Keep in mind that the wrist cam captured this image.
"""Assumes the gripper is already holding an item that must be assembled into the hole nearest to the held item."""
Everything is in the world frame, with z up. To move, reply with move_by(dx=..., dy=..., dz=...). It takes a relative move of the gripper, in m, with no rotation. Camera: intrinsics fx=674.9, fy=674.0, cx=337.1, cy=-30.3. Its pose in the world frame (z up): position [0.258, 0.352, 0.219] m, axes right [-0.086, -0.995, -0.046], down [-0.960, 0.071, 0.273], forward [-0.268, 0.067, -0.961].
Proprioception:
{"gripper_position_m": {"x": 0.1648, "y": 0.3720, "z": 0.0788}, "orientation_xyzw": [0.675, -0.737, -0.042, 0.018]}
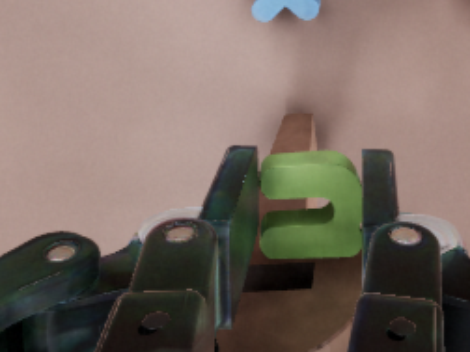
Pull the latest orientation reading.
[0.675, -0.737, -0.042, 0.018]
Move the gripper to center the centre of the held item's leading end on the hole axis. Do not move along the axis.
move_by(dx=-0.0002, dy=0.0133, dz=0.0012)
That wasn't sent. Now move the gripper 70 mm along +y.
move_by(dx=0.0000, dy=0.0700, dz=0.0000)
